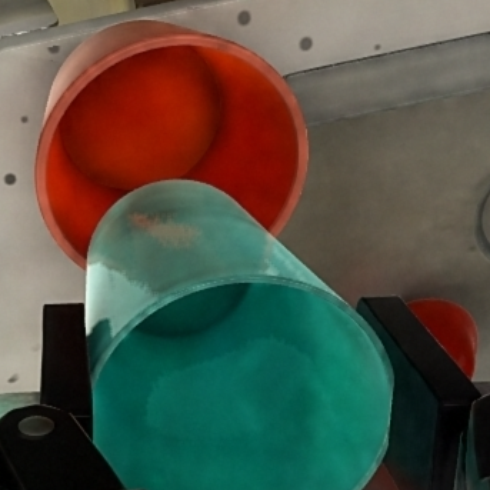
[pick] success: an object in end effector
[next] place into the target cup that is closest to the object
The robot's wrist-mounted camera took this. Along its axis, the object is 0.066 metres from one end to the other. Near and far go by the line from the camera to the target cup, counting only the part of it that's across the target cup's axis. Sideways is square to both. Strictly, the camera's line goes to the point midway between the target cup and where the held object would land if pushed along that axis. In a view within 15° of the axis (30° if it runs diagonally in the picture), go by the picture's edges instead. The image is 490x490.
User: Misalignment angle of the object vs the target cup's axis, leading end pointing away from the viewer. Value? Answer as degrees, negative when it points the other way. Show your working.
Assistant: If it were straight, the object would be seen about 30° from end-on
It's seen about 24° from end-on
Its rear end leans 30 - 24 = 6° toward the viewer, so its leading end points away from the viewer
So: 6

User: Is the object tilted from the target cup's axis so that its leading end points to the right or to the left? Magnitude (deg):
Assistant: Right, 1°

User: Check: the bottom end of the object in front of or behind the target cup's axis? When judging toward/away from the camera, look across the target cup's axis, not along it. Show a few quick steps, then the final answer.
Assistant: Leading end at (172, 259), target cup at (173, 172)
Gap along the axis ≈ 4.4 mm
Pushed straight in, it lands at (168, 250)
Its miss has a component of 67.7 px away from the viewer
Scale that way ≈ 4.15 px/mm
Offset = 67.7 / 4.15 = 16.3 mm
So: Behind

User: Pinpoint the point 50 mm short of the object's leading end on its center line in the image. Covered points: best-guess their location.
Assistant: (218, 371)

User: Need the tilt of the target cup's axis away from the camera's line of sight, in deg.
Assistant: 25°

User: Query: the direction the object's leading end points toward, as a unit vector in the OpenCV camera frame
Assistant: [-0.03, -0.37, 0.93]

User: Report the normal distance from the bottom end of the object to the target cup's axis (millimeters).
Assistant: 18.5 mm
